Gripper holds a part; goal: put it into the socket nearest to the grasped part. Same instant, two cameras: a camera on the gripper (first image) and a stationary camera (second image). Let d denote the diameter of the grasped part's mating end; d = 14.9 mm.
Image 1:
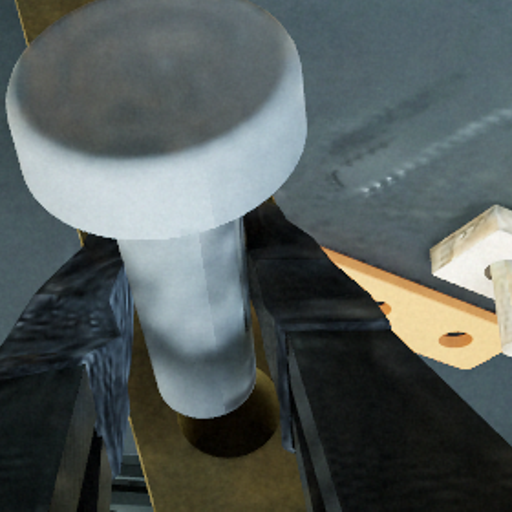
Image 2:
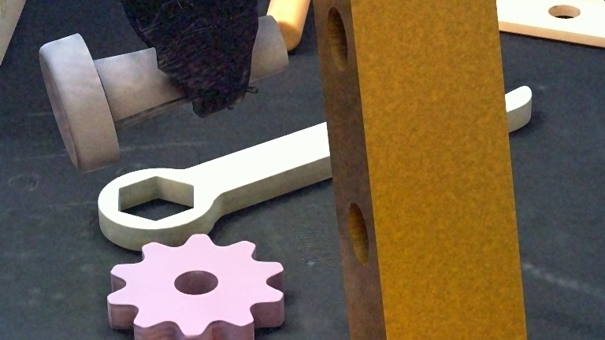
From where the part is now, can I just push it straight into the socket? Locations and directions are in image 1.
No. Tilt the part's rear end 9 degrees toward the camera, pivoting on its leading end. Shift the part 0.0022 m right and 0.0023 m away from the camera. Then slide it straight in.
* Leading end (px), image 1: (207, 377)
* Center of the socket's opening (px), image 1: (228, 408)
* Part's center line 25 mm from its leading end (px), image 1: (185, 257)
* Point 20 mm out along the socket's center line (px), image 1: (217, 343)
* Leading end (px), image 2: (279, 41)
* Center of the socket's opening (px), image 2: (337, 39)
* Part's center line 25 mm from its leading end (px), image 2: (181, 72)
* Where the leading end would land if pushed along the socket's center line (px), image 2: (339, 32)
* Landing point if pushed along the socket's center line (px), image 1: (216, 424)
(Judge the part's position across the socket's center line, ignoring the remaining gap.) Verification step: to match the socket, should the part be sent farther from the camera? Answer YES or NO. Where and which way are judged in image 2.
YES
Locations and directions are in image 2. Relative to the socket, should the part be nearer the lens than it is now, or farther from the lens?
Farther
